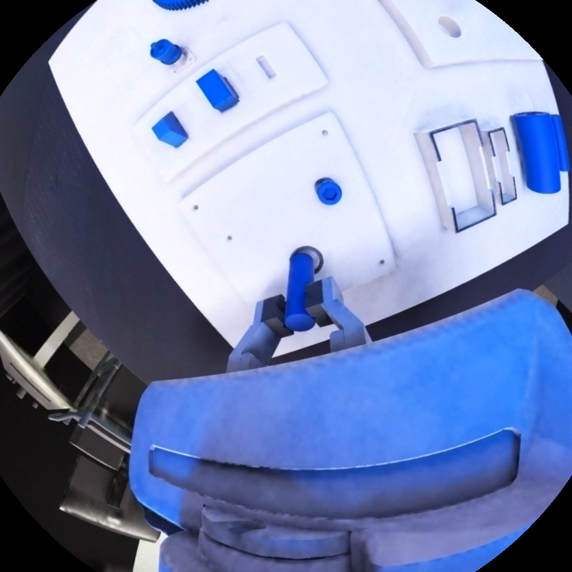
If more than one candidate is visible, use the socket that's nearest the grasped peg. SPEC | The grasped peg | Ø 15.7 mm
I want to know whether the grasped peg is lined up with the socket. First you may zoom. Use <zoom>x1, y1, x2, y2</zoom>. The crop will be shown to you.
<zoom>250, 220, 360, 330</zoom>
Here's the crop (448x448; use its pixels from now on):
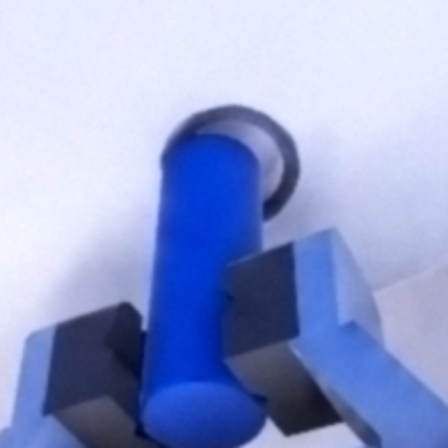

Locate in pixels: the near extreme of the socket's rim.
[229, 119]

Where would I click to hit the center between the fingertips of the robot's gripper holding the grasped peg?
[200, 302]

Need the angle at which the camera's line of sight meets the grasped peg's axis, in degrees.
38°

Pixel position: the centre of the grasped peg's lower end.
[211, 172]

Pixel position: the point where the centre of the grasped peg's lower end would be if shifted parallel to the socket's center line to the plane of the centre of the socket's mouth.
[211, 166]

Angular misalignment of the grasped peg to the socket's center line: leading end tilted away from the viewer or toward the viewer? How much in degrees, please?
toward, 11°

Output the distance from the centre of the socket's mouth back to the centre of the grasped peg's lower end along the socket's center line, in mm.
1.9 mm

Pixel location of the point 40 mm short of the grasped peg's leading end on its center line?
[204, 363]

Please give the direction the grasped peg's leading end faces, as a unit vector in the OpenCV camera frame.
[0.07, -0.69, 0.72]

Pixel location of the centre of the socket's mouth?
[229, 168]

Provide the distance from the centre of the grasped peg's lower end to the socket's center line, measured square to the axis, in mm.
3.0 mm
